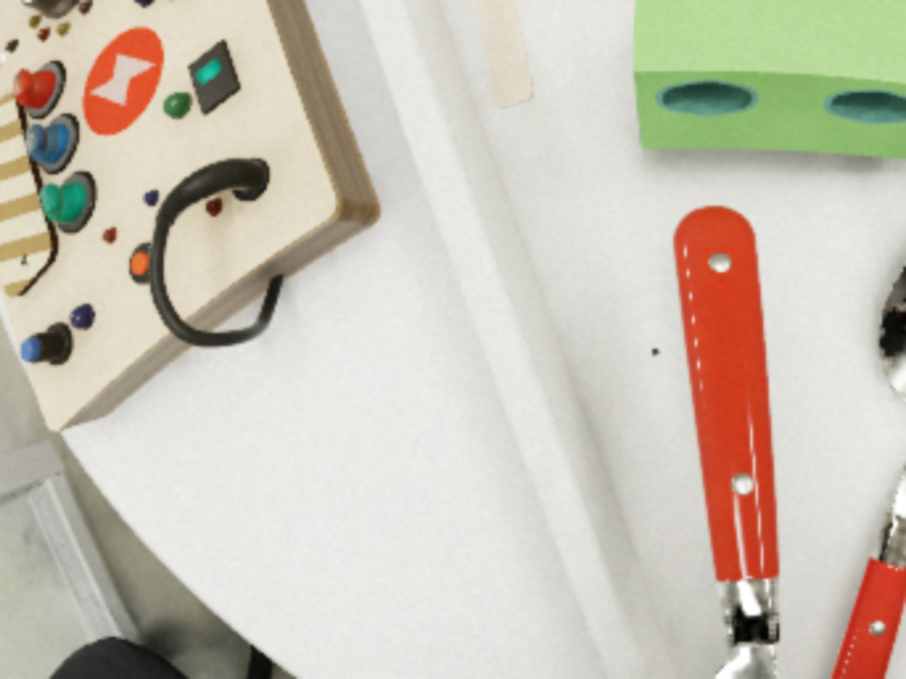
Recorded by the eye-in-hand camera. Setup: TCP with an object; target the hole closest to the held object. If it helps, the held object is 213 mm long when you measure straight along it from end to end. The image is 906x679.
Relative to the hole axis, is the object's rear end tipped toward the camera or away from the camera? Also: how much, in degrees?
1 degree away

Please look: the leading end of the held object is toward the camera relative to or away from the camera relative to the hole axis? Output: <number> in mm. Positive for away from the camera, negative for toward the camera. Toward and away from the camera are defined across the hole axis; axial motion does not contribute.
12

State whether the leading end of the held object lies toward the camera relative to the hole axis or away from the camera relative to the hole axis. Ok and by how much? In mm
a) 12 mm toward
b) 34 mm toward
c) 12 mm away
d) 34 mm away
c

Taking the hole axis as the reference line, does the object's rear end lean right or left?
Right

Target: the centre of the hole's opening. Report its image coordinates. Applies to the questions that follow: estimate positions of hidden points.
(707, 98)

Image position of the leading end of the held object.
(710, 207)

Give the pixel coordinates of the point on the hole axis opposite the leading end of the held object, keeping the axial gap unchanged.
(708, 183)

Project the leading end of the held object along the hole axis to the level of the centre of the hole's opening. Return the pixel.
(709, 125)

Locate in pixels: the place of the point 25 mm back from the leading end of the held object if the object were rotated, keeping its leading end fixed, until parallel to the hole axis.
(712, 304)

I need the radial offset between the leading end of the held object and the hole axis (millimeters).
12
